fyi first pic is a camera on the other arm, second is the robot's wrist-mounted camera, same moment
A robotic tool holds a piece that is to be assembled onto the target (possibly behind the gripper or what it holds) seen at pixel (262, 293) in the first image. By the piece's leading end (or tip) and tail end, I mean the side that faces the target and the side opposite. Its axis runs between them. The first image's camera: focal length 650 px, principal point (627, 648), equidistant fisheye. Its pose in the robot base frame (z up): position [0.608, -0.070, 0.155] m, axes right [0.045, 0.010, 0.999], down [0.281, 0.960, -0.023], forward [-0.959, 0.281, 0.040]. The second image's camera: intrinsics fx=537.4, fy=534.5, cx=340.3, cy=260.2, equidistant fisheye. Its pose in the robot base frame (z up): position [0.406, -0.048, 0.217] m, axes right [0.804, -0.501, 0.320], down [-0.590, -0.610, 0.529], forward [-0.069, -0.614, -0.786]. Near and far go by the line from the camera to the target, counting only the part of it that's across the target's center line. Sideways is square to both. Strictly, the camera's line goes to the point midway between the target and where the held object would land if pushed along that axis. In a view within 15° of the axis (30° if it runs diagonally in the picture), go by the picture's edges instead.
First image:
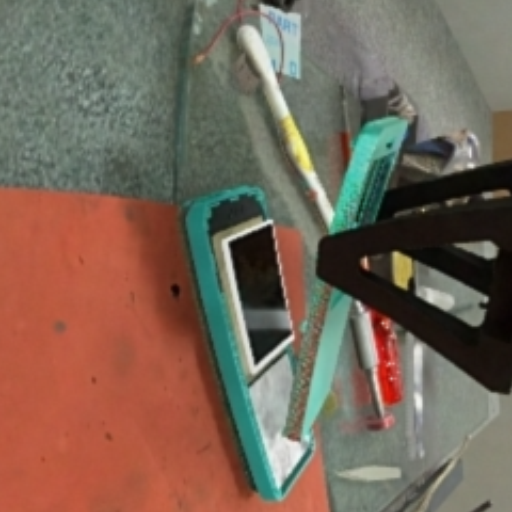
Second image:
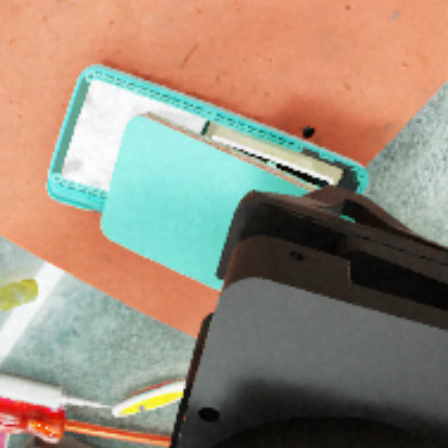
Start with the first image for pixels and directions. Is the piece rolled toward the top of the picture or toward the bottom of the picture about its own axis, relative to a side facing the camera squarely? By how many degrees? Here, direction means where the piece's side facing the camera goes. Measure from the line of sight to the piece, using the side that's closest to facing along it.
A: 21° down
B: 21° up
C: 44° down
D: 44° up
A
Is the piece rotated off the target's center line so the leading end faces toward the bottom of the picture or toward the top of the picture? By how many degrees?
Up, 23°
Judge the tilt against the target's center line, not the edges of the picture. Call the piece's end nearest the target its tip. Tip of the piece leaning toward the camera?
Yes
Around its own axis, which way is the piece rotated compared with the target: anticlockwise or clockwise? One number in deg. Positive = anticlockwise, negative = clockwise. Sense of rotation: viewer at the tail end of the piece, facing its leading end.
4
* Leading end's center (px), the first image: (323, 281)
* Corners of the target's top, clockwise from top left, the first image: (224, 238), (272, 218), (295, 339), (255, 374)
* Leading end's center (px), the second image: (270, 233)
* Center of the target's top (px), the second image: (255, 202)
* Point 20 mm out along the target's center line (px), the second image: (265, 226)
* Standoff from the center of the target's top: 26.9 mm
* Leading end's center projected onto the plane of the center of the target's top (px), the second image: (256, 200)
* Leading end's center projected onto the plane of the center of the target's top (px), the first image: (261, 293)
